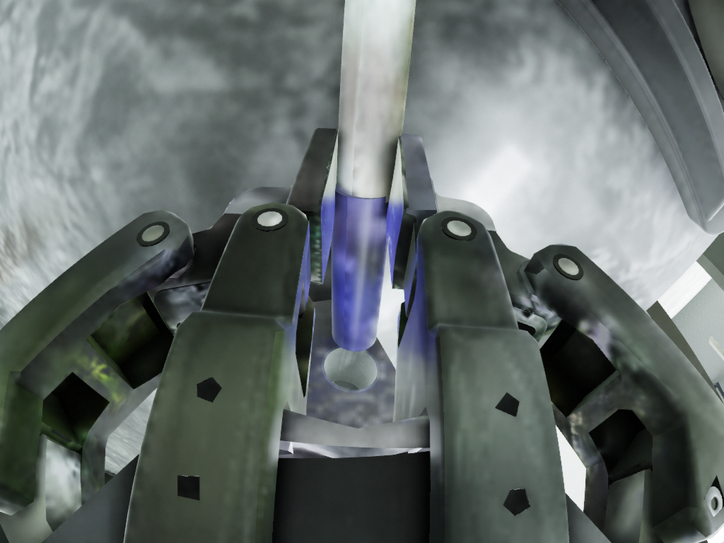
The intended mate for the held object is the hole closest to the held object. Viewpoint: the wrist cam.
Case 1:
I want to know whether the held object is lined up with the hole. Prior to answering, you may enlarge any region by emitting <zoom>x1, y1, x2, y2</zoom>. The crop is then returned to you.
<zoom>210, 170, 480, 440</zoom>
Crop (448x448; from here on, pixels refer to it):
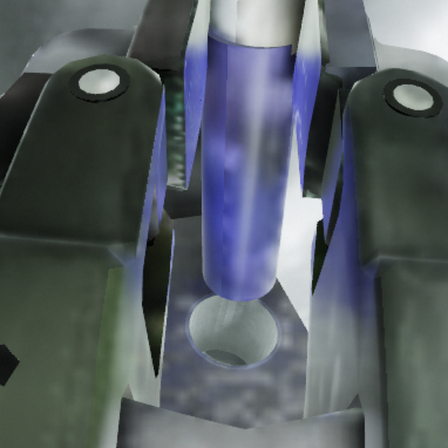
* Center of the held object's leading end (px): (239, 273)
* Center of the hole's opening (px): (233, 328)
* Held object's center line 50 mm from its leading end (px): (244, 91)
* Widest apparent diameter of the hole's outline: 89 px
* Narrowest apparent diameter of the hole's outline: 70 px
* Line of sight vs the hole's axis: 37 deg
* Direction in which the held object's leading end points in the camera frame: [-0.03, 0.78, 0.62]
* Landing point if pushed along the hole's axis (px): (234, 292)
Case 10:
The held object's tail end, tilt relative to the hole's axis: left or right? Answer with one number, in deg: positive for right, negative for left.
-9
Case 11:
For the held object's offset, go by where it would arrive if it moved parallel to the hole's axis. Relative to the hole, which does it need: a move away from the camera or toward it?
toward
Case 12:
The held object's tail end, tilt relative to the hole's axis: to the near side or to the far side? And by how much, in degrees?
Near side, 3 deg
